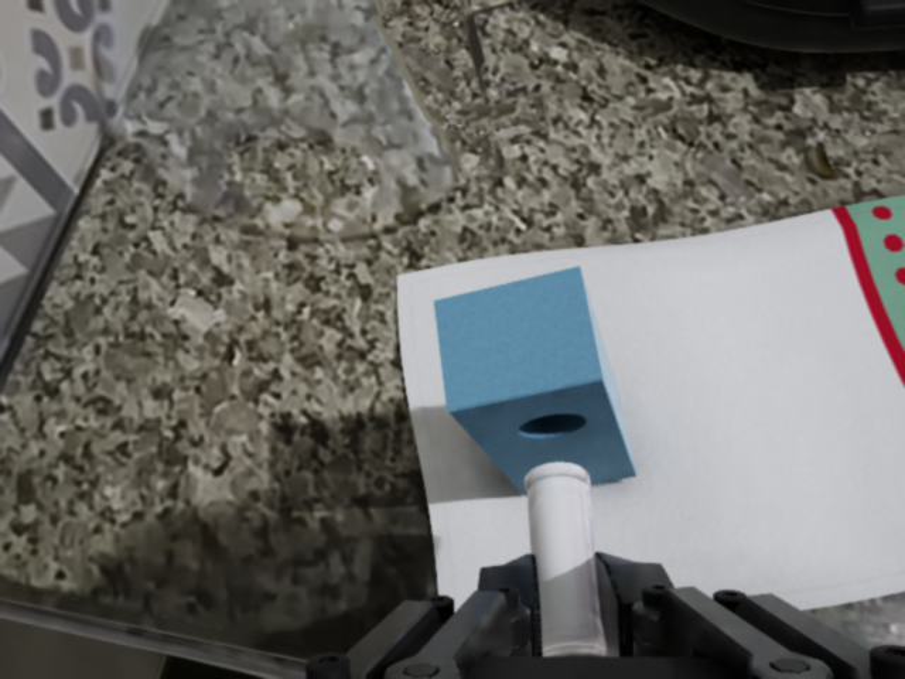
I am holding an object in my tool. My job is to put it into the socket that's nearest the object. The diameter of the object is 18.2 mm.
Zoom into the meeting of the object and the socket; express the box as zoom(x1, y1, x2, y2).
zoom(360, 339, 700, 679)
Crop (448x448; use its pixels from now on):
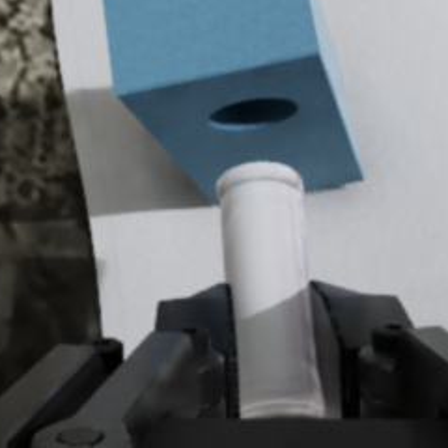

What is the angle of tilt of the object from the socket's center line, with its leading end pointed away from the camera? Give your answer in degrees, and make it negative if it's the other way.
13

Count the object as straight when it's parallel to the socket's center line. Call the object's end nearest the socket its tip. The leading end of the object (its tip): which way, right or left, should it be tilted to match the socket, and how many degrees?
Left, 4°

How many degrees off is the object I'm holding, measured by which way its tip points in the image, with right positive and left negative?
4°

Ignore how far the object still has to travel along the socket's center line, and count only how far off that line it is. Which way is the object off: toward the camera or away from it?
Away from the camera, 6.2 mm.

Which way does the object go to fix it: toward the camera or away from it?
Toward the camera, 6.2 mm.
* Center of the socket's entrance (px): (252,114)
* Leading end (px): (258,181)
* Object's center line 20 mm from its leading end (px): (266,269)
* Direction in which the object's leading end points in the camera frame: [-0.01, -0.79, 0.61]
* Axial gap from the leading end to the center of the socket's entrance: 13.0 mm
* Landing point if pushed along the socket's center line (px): (248,124)
